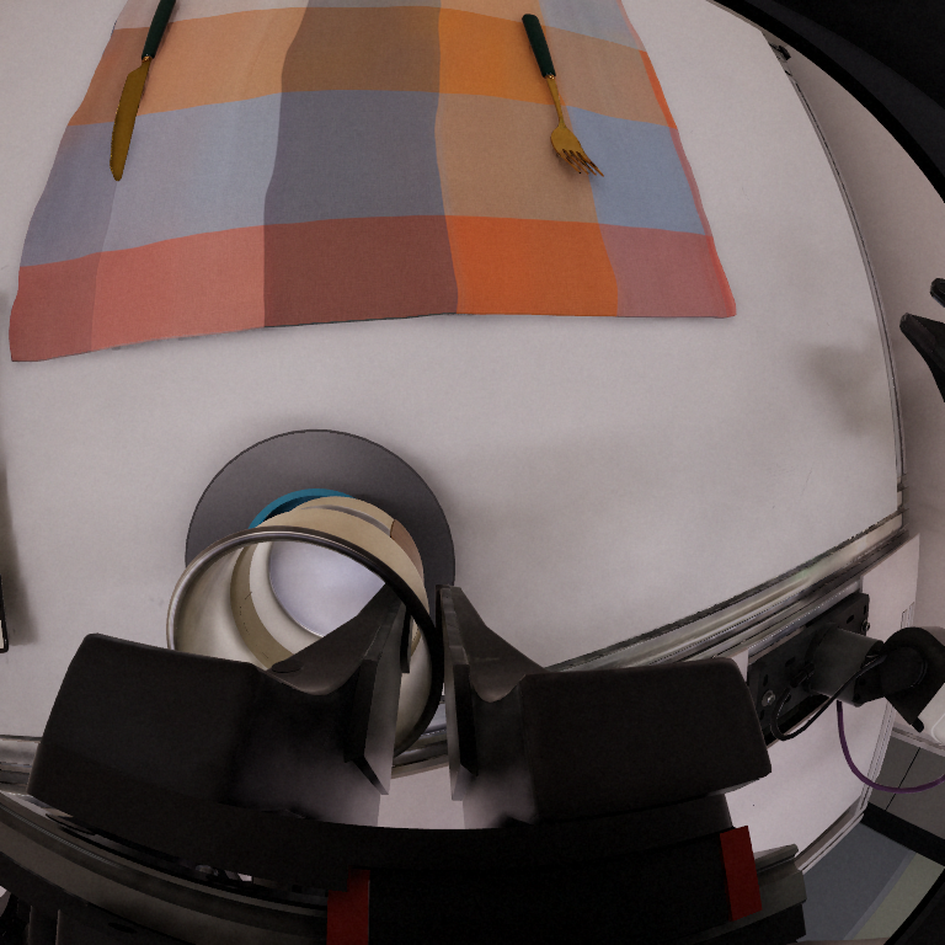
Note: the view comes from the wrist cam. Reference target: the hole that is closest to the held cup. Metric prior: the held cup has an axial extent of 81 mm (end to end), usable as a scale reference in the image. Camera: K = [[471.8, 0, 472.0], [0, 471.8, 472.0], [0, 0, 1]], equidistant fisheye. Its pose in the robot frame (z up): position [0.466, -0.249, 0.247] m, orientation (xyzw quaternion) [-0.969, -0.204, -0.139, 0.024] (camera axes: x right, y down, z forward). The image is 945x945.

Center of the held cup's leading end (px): (341, 573)
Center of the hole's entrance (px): (318, 571)
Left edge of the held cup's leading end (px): (269, 569)
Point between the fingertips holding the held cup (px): (424, 579)
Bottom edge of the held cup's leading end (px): (346, 640)
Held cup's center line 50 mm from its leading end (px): (317, 623)
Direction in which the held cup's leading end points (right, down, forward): [-0.11, -0.12, 0.99]
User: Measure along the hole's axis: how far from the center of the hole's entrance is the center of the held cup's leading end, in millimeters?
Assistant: Hard to tell when looking along the axis: about 5 to 28 mm. A look from the side would settle it.
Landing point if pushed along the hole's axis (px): (341, 566)
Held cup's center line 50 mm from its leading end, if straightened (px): (343, 606)
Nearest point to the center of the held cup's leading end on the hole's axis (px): (317, 578)
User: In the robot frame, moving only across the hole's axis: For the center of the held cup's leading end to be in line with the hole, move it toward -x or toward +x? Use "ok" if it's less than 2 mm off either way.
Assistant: -x
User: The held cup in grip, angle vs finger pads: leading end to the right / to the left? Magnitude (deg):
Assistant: Left, 3 deg
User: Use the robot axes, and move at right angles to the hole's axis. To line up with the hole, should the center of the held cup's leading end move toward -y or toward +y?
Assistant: -y
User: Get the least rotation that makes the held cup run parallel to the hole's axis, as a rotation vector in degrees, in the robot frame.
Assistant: [-10, 7, 0]
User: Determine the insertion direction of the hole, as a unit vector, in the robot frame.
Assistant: [0.00, 0.00, -1.00]
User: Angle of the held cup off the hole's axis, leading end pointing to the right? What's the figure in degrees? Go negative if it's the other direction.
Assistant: 10
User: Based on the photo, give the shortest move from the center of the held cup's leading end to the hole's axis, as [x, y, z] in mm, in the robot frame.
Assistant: [-8.6, -6.2, 0.0]
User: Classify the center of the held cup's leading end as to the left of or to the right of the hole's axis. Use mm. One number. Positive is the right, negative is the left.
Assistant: 10.3
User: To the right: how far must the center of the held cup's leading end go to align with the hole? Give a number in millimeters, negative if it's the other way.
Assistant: -10.3
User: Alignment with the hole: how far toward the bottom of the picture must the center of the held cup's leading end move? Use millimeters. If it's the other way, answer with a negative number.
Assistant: 2.2
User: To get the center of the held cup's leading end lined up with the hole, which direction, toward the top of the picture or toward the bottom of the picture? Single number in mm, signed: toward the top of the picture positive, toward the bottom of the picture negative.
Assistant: -2.2
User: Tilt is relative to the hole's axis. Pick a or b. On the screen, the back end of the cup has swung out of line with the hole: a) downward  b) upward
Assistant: a
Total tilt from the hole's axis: 12 deg
